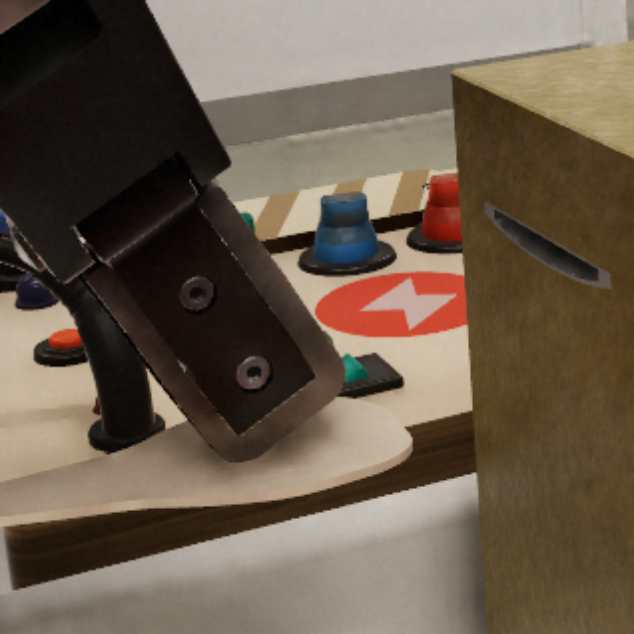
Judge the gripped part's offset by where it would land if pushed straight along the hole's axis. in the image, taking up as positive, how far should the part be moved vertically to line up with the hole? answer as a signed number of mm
+20.1 mm

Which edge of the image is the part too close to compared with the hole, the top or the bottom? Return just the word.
bottom

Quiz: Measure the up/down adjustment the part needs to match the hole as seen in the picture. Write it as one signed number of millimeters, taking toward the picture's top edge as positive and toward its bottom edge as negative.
+20.1 mm

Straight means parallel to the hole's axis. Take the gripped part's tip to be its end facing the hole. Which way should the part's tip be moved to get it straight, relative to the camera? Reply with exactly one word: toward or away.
away

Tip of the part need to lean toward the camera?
No

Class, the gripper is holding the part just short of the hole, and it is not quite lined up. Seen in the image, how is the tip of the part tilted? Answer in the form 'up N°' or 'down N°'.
down 4°

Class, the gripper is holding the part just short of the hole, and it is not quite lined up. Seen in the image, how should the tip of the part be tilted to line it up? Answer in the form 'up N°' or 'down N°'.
up 4°

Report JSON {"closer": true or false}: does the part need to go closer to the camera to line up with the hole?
{"closer": true}

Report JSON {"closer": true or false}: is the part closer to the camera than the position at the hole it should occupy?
{"closer": false}

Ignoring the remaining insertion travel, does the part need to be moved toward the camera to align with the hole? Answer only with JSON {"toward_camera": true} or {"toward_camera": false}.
{"toward_camera": true}
